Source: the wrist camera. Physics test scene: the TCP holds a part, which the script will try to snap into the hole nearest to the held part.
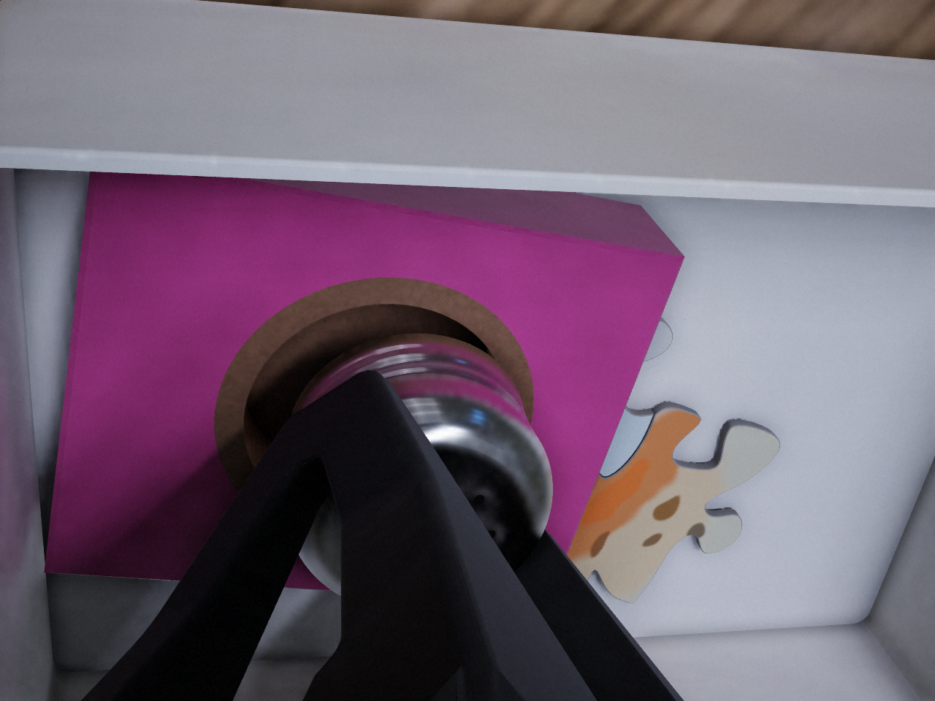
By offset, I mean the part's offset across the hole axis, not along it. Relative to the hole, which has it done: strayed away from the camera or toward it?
away
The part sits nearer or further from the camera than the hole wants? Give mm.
Further, 2.5 mm.
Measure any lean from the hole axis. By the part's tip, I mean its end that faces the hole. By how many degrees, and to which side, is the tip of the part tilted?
2° to the right
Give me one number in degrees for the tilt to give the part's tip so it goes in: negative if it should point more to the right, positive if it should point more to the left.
+2°
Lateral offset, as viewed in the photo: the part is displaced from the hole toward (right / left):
Right
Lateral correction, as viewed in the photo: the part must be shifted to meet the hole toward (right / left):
Left
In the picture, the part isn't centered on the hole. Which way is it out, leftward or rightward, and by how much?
Rightward, 3.5 mm
